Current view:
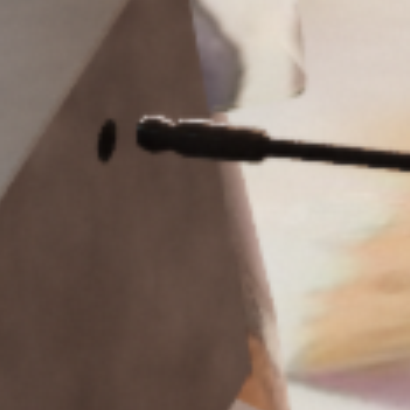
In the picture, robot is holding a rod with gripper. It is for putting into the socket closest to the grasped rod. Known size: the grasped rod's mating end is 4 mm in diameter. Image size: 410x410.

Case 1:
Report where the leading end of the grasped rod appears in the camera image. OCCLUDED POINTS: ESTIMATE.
[138, 133]

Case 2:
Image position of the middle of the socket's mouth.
[107, 141]

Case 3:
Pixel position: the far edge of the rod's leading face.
[145, 134]

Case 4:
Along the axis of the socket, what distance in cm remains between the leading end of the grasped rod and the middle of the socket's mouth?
0.62 cm

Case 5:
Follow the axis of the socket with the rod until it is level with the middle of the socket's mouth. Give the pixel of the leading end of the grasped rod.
[82, 123]

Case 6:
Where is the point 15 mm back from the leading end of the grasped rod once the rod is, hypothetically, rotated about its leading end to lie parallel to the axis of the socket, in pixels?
[274, 156]

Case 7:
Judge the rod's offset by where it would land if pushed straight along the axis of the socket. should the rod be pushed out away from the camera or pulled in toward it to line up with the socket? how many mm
pushed out away from the camera, 7.0 mm

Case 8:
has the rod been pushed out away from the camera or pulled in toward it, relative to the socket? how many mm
pulled in toward the camera, 7.0 mm

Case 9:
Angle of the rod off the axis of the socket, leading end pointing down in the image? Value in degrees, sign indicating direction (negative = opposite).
+3

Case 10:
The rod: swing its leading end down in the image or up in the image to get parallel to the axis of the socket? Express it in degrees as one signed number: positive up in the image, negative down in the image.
+3

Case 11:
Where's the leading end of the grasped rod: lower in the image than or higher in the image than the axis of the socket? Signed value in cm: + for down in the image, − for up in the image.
-0.14

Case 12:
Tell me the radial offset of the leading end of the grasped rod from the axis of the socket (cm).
0.72
